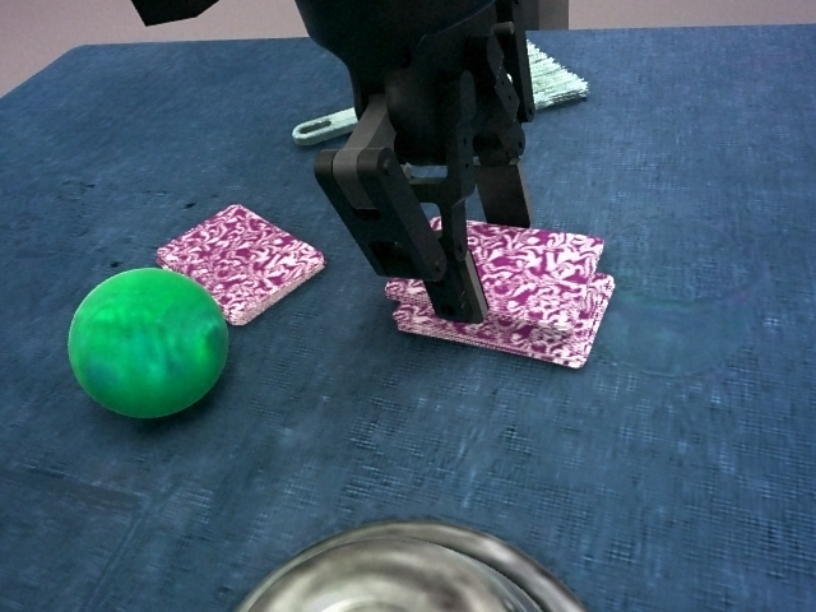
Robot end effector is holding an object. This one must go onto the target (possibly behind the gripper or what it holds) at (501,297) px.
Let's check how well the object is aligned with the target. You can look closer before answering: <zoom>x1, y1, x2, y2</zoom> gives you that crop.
<zoom>290, 10, 710, 430</zoom>
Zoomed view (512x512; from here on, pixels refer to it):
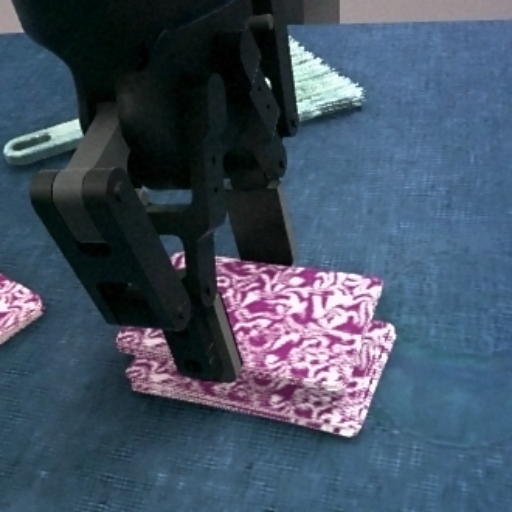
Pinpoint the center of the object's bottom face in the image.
(249, 319)
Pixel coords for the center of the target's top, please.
(257, 350)
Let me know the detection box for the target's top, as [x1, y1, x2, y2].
[122, 286, 393, 430]
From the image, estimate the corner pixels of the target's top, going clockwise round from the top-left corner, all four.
(180, 286), (393, 322), (355, 430), (122, 377)
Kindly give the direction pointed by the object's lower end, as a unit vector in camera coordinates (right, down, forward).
[0.19, 0.71, 0.68]
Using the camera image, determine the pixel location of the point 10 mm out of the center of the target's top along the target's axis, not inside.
(256, 330)
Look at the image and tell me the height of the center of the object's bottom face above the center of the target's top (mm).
11.2 mm
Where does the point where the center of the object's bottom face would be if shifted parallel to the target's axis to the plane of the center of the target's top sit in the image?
(251, 340)
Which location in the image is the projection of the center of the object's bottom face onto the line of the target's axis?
(256, 328)
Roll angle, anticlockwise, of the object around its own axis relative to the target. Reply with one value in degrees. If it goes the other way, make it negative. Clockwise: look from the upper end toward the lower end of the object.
+1
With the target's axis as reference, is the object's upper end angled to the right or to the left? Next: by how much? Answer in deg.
left, 2°
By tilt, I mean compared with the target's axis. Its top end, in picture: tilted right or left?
left
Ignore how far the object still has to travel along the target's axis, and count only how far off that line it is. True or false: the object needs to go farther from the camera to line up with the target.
False
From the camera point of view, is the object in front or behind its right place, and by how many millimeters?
Behind, 5.5 mm
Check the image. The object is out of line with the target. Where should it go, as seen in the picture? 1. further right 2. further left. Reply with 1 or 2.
1
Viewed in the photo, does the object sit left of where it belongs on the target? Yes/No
Yes
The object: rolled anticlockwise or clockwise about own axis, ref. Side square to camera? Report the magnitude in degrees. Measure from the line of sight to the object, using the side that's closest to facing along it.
clockwise, 24°
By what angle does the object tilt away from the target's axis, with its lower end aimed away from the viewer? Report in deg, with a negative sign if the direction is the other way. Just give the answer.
0
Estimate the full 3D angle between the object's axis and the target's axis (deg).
2°
